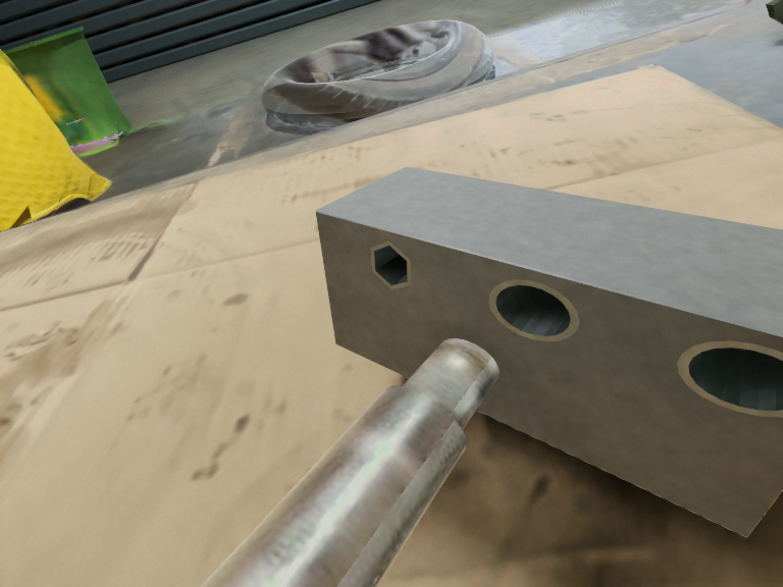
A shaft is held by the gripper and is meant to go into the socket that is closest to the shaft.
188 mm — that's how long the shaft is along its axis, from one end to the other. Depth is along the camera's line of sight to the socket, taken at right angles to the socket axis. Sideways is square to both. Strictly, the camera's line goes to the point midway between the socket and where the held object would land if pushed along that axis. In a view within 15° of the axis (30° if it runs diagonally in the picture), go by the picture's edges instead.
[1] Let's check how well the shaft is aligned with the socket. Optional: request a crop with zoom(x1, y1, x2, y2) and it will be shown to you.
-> zoom(260, 177, 670, 587)
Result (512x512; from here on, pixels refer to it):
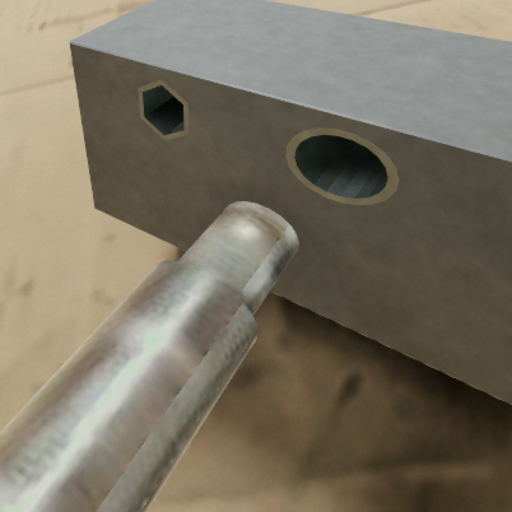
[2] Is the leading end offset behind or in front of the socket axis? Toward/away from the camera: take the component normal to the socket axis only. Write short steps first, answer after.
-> Leading end at (261, 227), socket at (338, 167)
Gap along the axis ≈ 26.2 mm
Pushed straight in, it lands at (329, 145)
Its miss has a component of 12.2 px toward the viewer
Scale that way ≈ 4.47 px/mm
Offset = 12.2 / 4.47 = 2.7 mm
Final answer: in front
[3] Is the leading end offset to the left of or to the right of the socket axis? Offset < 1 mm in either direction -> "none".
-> left
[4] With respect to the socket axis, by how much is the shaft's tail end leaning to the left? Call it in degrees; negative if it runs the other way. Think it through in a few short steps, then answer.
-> Leading end at (261, 227)
30 mm back along its center line: (137, 384)
If it were straight, that would be at (134, 380)
The difference has a component of 4.3 px to the right
At about 9.25 px/mm, that's 4.3 / 9.25 = 0.5 mm
Its tail end leans asin(0.5 / 30) = 1° that way, so its leading end points to the left
Final answer: -1
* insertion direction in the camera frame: [0.59, -0.47, 0.66]
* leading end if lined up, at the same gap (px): (273, 253)
